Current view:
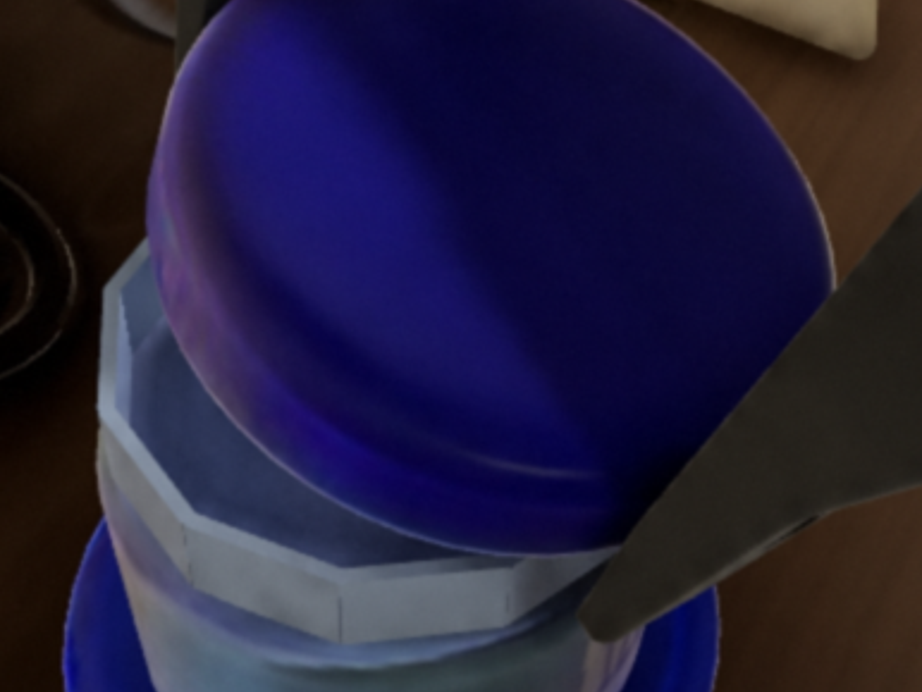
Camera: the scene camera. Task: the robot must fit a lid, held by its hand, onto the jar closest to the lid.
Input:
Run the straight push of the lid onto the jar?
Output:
No. Tilt the lid's back end 14° to the left and 4° away from the viewer, pivoting on its leading end. Shift the lid 7.5 mm to the left. Then push it straight on.
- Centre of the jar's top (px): (402, 329)
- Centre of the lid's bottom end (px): (489, 271)
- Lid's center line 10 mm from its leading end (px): (523, 203)
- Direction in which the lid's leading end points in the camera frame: [-0.41, 0.59, 0.70]
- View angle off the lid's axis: 40°
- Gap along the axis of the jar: 8.4 mm
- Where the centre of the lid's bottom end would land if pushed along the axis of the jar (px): (485, 330)
